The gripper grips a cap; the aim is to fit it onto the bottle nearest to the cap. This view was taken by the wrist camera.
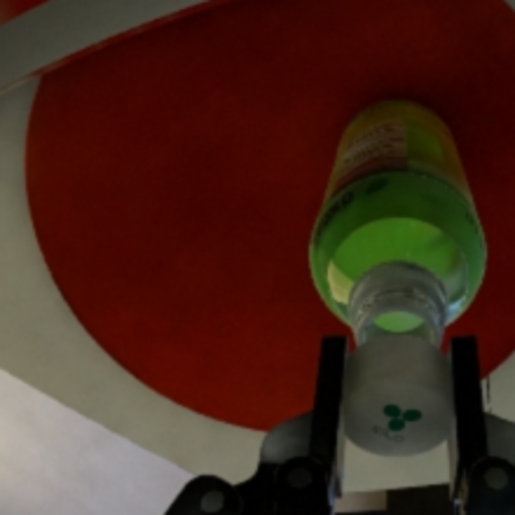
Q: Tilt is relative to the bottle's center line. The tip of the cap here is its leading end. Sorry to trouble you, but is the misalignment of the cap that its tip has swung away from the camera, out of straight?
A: No
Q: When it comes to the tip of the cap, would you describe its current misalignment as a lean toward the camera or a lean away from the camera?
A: Toward
